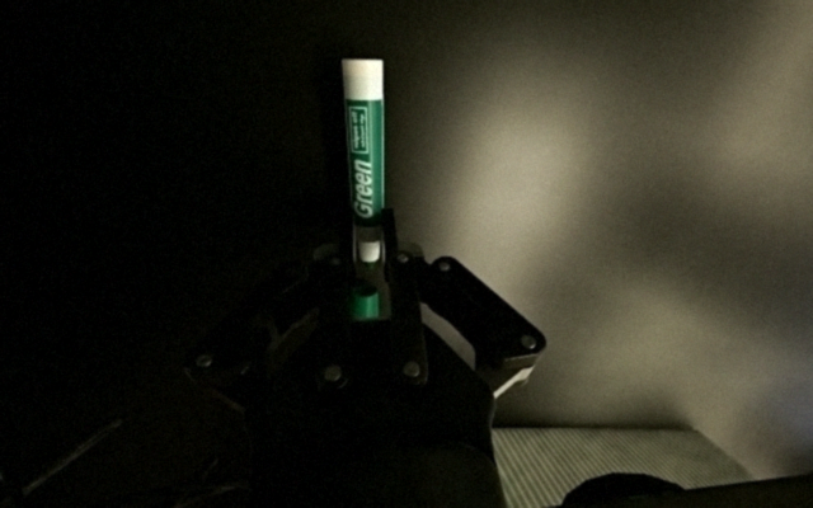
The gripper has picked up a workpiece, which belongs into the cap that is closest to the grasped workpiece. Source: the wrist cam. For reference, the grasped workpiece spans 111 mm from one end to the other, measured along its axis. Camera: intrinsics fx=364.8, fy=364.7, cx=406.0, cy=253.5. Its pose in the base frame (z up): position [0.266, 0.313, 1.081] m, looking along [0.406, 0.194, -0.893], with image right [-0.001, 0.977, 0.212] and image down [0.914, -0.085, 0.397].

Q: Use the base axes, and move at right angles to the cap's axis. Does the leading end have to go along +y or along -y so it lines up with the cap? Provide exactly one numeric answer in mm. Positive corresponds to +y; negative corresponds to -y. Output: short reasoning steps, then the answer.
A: Move right ≈ -3.5 mm, along [0.03, 0.99, 0.11]
Move to the far side ≈ 3.1 mm, along [0.00, 0.11, -0.99]
y: -3.5 × 0.99 + 3.1 × 0.11 = -3.1 mm
So: -3.1
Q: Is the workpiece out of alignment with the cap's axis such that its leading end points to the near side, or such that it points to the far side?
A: far side
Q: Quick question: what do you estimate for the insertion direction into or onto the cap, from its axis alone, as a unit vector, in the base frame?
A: [1.00, -0.03, 0.00]
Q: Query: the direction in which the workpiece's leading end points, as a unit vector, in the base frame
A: [1.00, 0.00, -0.08]
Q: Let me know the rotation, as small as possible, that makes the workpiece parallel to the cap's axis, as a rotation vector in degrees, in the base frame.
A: [0, -4, -2]
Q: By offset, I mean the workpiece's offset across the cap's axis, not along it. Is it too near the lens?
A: Yes
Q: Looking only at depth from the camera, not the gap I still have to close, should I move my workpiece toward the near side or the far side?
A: Toward the far side.
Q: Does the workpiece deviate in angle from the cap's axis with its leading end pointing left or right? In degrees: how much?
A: right, 1 degree
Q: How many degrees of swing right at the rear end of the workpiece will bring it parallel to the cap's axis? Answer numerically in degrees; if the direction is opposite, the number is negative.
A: 1
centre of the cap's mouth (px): (364, 290)
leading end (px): (369, 267)
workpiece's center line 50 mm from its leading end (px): (367, 187)
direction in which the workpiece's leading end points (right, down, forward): [-0.02, 0.88, 0.47]
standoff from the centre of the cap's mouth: 17.4 mm
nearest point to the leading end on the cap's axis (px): (364, 265)
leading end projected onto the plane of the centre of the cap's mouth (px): (370, 292)
